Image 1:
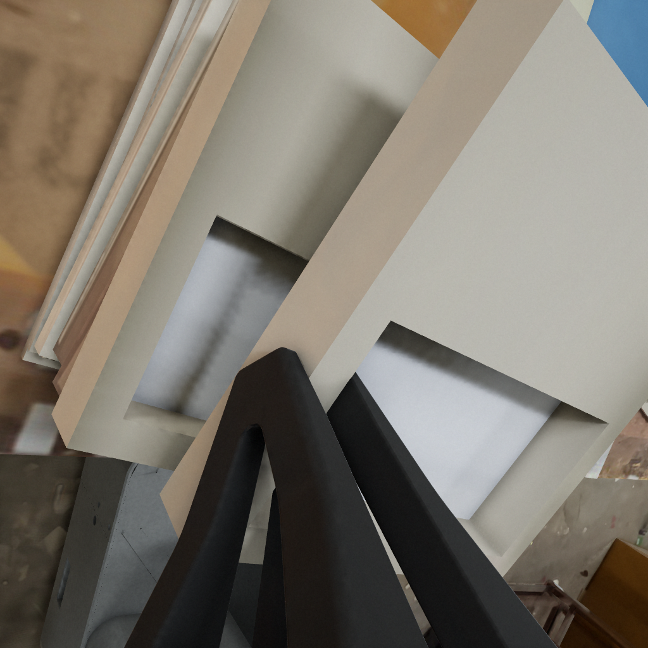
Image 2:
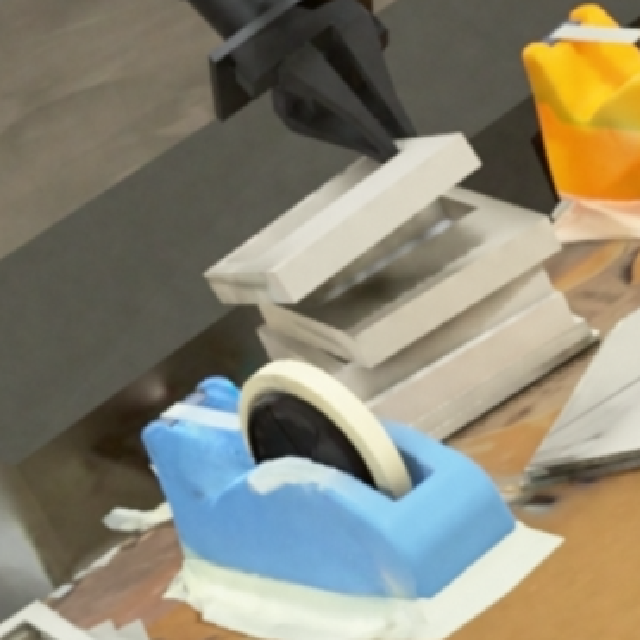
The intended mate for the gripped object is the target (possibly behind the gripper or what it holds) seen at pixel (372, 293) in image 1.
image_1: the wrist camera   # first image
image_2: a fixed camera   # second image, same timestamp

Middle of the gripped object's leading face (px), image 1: (471,343)
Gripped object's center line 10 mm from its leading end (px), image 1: (497,365)
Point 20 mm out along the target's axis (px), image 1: (418,314)
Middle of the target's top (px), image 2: (398,256)
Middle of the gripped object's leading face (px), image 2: (350,235)
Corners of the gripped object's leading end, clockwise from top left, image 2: (223,304), (402,171), (481,164), (295,302)
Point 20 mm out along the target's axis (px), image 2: (383,222)
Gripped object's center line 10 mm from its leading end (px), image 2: (339,219)
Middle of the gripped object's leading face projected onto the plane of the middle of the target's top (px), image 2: (368,274)
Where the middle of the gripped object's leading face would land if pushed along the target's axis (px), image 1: (416,318)

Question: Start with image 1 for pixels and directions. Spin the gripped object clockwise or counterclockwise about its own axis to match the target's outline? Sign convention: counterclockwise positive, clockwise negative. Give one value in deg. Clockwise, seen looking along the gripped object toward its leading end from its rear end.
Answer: 0.8

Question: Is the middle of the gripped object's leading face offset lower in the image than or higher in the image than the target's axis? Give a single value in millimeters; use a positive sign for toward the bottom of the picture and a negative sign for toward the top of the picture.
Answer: 1.2

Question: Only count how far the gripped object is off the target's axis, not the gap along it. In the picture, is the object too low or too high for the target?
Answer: It's too low in the picture.

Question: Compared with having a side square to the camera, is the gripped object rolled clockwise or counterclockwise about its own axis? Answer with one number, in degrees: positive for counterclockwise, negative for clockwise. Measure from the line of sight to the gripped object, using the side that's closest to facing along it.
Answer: 7.8

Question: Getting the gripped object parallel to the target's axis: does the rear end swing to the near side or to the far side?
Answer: Near side

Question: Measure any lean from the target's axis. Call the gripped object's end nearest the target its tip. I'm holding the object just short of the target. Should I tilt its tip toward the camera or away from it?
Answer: Away from the camera.

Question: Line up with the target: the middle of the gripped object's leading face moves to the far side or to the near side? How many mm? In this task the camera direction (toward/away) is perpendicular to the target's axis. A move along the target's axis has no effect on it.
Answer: Near side, 18.4 mm

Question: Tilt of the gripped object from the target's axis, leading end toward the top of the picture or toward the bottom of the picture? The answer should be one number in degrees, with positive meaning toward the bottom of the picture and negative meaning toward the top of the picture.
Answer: -12.1

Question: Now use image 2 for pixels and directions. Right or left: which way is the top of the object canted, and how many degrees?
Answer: Left, 8.6 degrees

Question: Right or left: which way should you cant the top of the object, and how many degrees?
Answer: Right, 8.6 degrees

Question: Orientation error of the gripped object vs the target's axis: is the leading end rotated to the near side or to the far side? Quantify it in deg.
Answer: Near side, 9.8°

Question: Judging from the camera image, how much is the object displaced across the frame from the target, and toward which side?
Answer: 17.7 mm toward the left

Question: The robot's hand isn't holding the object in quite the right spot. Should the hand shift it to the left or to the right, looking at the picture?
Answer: It should shift it to the right.

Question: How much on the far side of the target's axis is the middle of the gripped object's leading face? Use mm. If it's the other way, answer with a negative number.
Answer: -5.2

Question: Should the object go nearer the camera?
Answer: No
